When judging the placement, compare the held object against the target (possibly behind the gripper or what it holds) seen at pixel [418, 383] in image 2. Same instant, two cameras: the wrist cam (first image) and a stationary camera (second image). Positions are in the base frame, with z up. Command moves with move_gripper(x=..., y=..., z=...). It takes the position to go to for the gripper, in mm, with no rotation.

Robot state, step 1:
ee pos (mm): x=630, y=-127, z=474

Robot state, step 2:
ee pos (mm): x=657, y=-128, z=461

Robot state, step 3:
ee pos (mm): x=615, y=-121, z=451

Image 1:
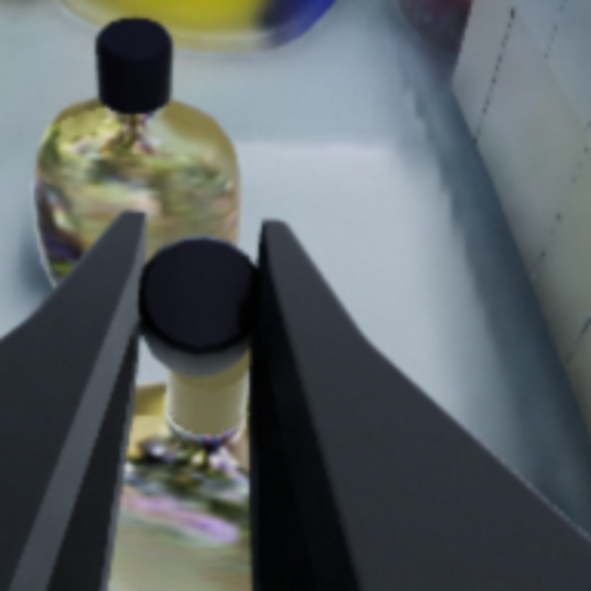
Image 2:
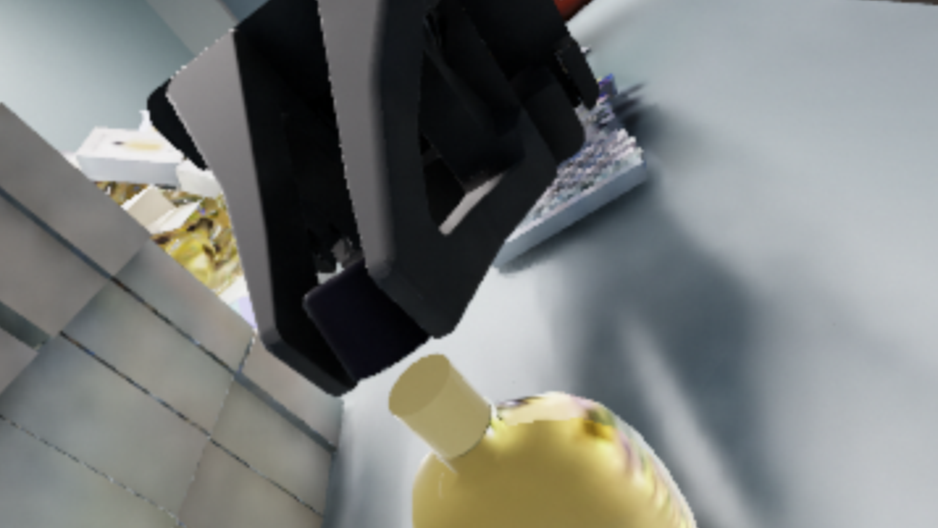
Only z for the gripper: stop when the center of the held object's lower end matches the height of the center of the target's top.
move_gripper(x=615, y=-121, z=444)

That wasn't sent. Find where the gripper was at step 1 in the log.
x=630, y=-127, z=474
